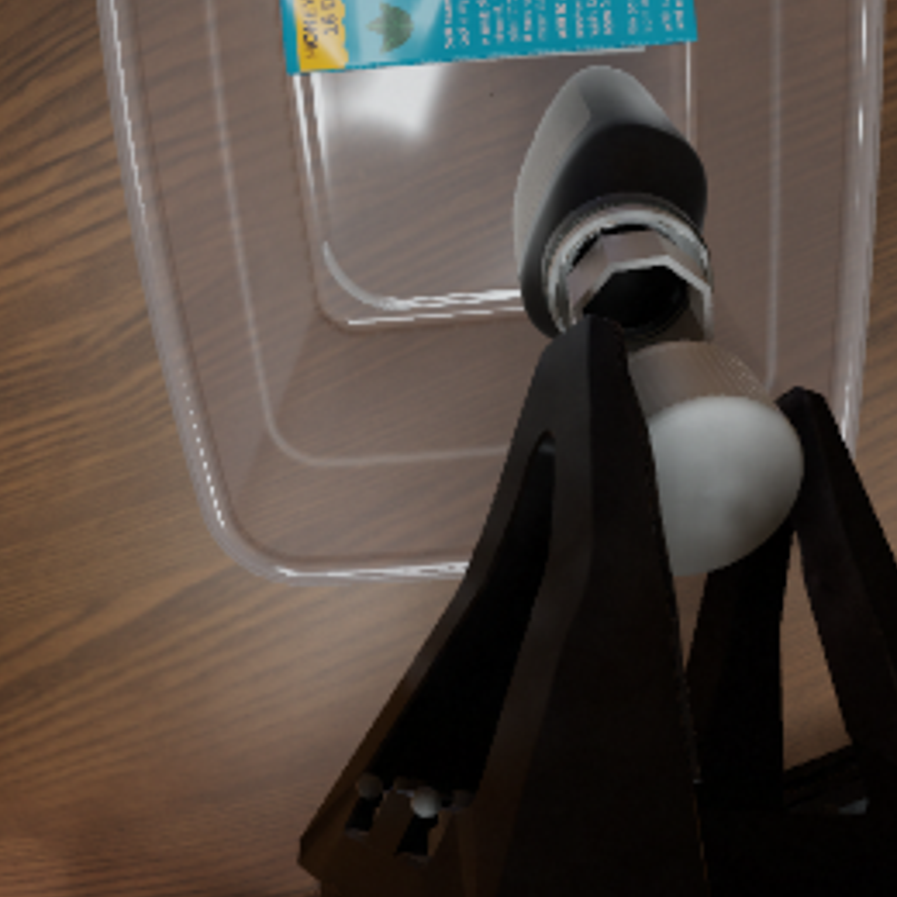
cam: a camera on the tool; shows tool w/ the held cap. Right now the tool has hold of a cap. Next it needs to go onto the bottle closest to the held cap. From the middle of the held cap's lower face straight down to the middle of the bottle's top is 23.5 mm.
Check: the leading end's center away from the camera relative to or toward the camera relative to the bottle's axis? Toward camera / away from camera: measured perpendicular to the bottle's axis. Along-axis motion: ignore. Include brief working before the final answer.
Leading end at (668, 432), bottle at (644, 324)
Gap along the axis ≈ 23.5 mm
Pushed straight on, it lands at (641, 358)
Its miss has a component of 31.3 px away from the camera
Scale that way ≈ 5.37 px/mm
Offset = 31.3 / 5.37 = 5.8 mm
So: Away
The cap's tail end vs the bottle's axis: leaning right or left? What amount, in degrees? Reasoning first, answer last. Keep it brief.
Leading end at (668, 432)
10 mm back along its center line: (690, 470)
If it were straight, that would be at (682, 471)
The difference has a component of 8.3 px right
At about 7.42 px/mm, that's 8.3 / 7.42 = 1.1 mm
Its tail end leans asin(1.1 / 10) = 6° that way, so its leading end points left
So: Right, 6°
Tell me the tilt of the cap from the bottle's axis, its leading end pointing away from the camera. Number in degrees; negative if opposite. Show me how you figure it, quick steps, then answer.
If it were straight, the cap would be seen about 34° from end-on
It's seen about 36° from end-on
Its tail end leans 36 - 34 = 2° away from the camera, so its leading end points toward the camera
So: -2
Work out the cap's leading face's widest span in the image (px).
205 px
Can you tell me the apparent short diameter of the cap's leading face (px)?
164 px
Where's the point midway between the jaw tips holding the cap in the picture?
(694, 381)
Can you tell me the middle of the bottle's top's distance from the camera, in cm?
15.3 cm
